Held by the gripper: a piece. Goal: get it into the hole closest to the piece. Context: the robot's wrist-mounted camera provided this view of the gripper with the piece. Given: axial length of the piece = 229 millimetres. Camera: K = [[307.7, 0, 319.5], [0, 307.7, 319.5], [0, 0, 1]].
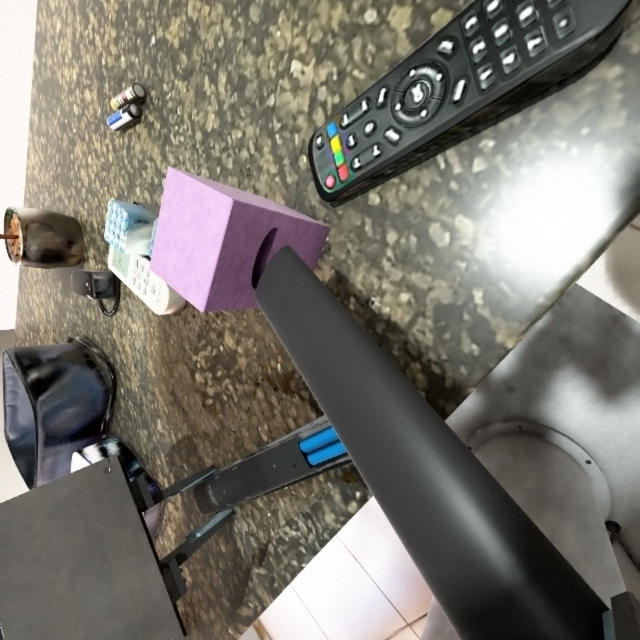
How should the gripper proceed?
Tilt the piece's tail end 14.8 degrees toward the top of the picture and 12.9 degrees to the far side, pivoting on its leading end. Move the piece 5.3 mm toward the top of the picture and 7.1 mm to the far side. Then push it straight in.
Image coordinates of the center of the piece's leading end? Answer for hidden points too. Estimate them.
(268, 275)
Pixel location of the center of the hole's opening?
(261, 259)
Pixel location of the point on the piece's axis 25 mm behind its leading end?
(287, 303)
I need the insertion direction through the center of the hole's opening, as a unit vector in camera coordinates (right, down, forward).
[-0.75, -0.49, 0.44]
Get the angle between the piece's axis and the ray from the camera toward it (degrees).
41.1
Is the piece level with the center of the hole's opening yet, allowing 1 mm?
no
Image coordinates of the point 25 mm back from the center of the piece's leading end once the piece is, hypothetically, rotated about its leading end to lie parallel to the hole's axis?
(302, 296)
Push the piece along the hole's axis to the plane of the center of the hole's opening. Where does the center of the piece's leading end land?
(249, 263)
